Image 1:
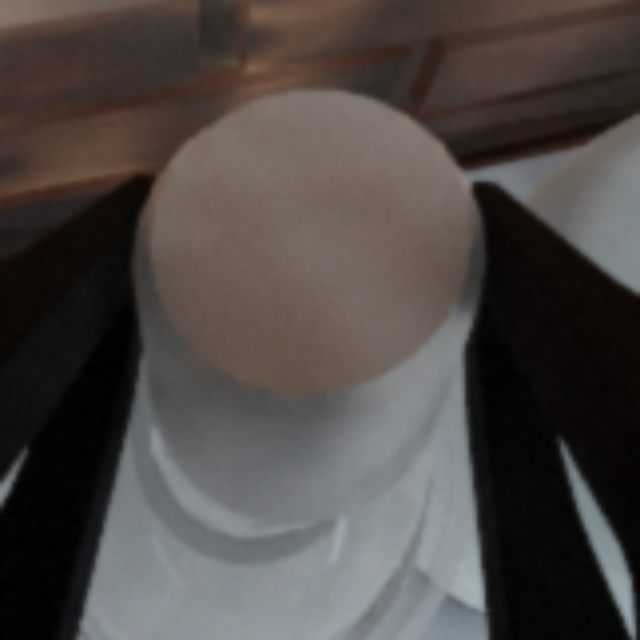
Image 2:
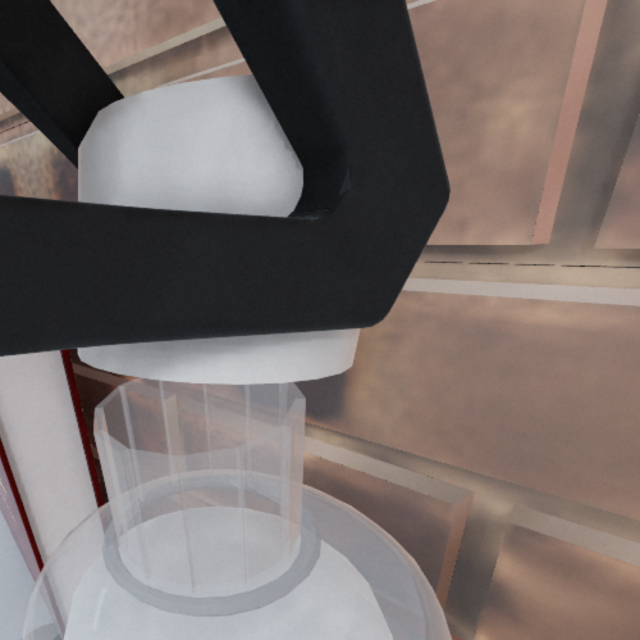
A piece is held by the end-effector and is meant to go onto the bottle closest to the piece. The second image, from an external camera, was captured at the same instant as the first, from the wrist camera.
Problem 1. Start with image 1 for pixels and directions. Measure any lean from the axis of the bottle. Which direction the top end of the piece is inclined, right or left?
It is inclined to the left.

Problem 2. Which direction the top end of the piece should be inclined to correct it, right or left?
It should be inclined to the right.

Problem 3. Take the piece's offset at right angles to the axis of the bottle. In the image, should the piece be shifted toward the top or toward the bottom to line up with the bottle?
Toward the bottom

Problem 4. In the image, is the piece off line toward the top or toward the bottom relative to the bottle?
Toward the top
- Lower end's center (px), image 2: [207, 353]
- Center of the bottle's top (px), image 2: [191, 403]

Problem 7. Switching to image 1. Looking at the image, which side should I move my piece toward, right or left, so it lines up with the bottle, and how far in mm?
Left, 2.1 mm

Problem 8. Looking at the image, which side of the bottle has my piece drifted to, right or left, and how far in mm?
Right, 2.1 mm
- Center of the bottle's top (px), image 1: [276, 380]
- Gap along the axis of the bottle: 0.81 cm

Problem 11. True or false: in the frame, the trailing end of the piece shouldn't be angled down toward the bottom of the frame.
False

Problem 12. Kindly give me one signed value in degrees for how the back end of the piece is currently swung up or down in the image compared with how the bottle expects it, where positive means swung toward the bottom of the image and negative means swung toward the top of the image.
-13.6°
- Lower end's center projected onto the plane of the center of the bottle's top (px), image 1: [293, 362]
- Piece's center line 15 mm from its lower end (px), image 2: [217, 241]
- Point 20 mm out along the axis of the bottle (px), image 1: [294, 352]
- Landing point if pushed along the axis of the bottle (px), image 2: [211, 403]
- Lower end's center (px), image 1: [301, 350]
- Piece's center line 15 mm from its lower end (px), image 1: [306, 292]
